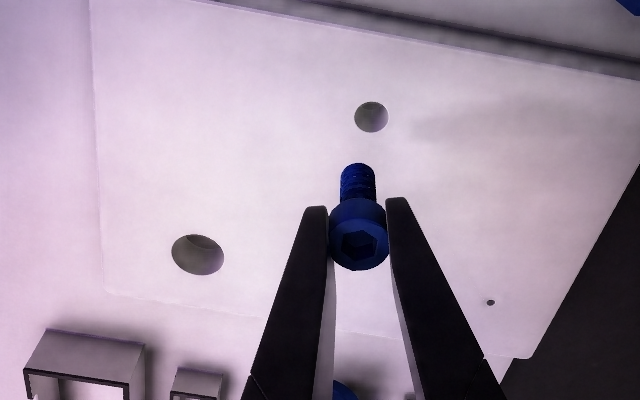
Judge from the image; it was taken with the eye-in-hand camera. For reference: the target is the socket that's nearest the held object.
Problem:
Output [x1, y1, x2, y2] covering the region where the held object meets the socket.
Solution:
[230, 60, 480, 310]
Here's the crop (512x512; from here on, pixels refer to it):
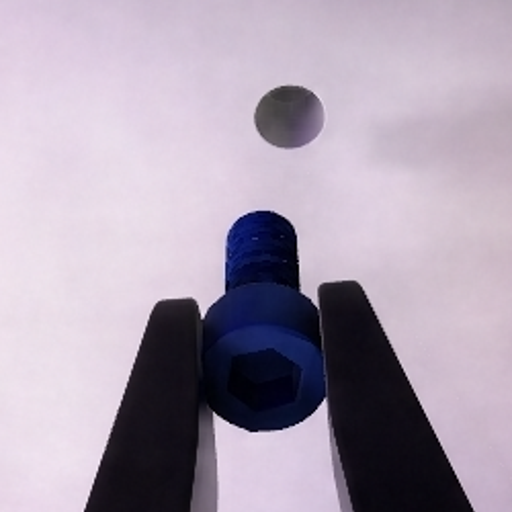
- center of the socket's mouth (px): [289, 117]
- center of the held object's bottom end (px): [261, 239]
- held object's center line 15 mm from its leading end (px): [262, 307]
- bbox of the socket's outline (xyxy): [255, 86, 324, 148]
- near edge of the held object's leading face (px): [260, 207]
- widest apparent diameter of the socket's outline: 69 px
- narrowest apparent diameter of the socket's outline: 61 px
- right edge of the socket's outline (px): [324, 116]
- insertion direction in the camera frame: [0.05, -0.57, 0.82]
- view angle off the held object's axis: 28 degrees
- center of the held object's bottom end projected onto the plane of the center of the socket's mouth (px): [261, 135]
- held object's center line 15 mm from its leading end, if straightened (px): [261, 315]

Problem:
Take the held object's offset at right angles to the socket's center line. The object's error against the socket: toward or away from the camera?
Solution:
Away

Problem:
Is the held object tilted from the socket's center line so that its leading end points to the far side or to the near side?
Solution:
far side

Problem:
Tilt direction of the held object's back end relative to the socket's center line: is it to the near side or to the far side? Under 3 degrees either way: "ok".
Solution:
near side

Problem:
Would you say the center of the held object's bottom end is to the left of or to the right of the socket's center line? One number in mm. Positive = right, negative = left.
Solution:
-3.7
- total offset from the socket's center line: 4.4 mm
